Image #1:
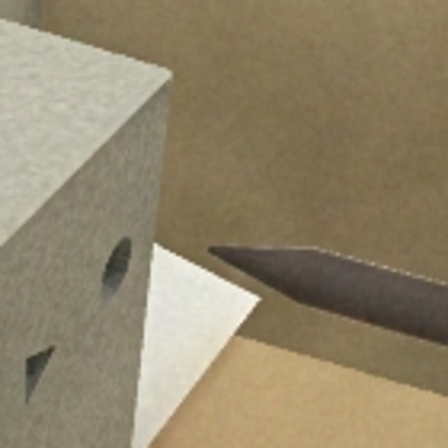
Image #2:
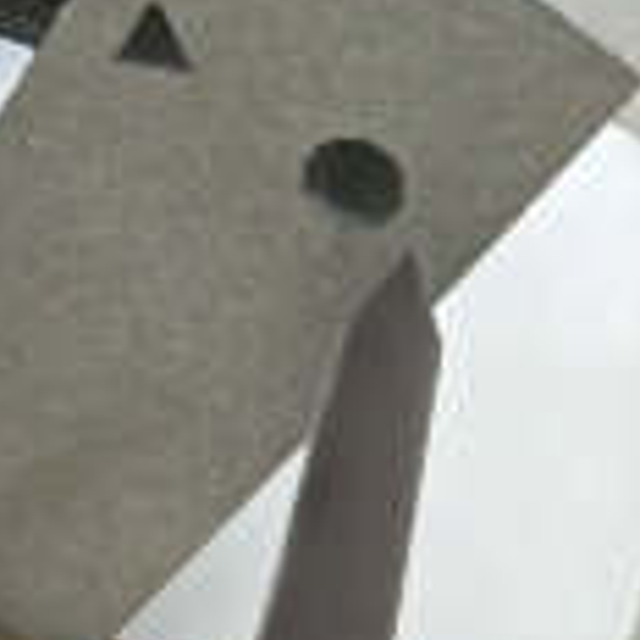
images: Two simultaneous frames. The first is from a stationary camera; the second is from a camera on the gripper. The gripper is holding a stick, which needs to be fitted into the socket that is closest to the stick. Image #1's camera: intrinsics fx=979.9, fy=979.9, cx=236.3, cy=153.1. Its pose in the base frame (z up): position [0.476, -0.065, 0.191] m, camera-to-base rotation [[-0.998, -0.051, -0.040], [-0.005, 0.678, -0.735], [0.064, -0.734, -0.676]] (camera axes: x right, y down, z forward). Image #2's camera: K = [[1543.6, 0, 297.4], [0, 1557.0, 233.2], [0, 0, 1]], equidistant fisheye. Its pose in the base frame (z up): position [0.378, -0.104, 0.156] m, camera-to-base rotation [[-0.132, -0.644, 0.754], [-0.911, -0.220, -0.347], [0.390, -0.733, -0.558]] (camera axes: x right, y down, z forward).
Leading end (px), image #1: (208, 248)
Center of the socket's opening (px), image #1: (116, 269)
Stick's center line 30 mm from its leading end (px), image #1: (413, 306)
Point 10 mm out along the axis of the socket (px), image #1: (179, 292)
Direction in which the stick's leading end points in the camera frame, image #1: [-0.94, -0.24, 0.26]
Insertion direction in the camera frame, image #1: [-0.93, -0.30, 0.23]
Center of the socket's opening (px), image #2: (352, 184)
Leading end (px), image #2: (410, 254)
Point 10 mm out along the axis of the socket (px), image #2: (331, 241)
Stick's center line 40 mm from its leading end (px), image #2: (343, 566)
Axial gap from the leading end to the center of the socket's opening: 11.5 mm
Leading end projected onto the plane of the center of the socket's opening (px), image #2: (429, 186)
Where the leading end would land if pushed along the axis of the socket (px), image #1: (135, 223)
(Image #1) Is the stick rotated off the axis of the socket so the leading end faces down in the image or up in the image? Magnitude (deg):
Down, 3°
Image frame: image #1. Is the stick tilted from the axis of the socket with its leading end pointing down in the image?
Yes
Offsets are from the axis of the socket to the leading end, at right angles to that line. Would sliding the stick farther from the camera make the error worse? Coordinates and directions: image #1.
Yes
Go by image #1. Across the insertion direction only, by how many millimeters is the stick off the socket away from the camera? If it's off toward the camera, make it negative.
+1.2 mm
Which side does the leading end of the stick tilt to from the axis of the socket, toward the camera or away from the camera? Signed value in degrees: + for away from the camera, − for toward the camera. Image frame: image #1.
2
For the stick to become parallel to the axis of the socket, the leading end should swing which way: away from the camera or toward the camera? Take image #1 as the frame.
Toward
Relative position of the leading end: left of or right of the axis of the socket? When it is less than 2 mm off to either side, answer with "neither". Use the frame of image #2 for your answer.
Right
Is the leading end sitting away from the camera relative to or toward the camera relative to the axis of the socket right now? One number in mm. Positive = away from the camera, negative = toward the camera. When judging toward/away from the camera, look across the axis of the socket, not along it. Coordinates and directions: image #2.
-2.4
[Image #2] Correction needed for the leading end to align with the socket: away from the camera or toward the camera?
Away
